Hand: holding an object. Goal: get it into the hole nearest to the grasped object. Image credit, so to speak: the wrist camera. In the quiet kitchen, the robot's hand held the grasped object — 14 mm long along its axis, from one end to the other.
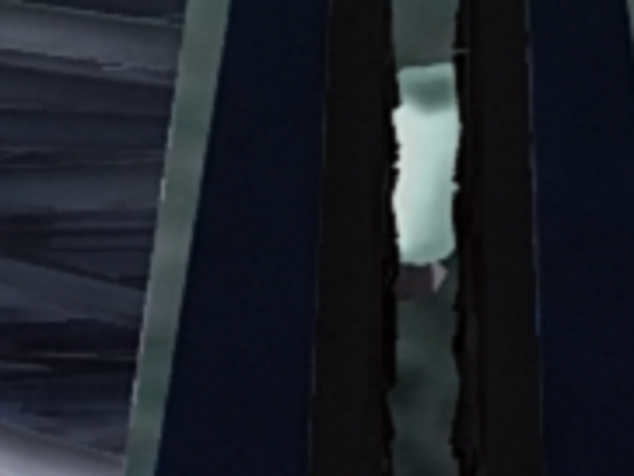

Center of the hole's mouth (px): [399, 279]
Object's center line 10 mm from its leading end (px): [425, 133]
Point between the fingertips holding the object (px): [426, 45]
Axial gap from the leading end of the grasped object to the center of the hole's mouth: 1 mm
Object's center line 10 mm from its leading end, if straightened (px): [412, 132]
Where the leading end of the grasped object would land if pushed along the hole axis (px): [420, 281]
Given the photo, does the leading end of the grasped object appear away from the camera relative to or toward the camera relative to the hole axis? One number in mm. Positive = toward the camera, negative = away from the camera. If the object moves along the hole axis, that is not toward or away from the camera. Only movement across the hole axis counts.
0
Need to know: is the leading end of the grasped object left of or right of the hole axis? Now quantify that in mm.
Right, 1 mm
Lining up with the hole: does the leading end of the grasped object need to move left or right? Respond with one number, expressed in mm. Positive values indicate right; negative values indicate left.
-1
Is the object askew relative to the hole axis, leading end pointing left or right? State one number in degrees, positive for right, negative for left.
-3.6
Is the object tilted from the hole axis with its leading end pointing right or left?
Left
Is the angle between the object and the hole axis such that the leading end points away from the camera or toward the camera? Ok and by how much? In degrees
Away, 0.4 degrees
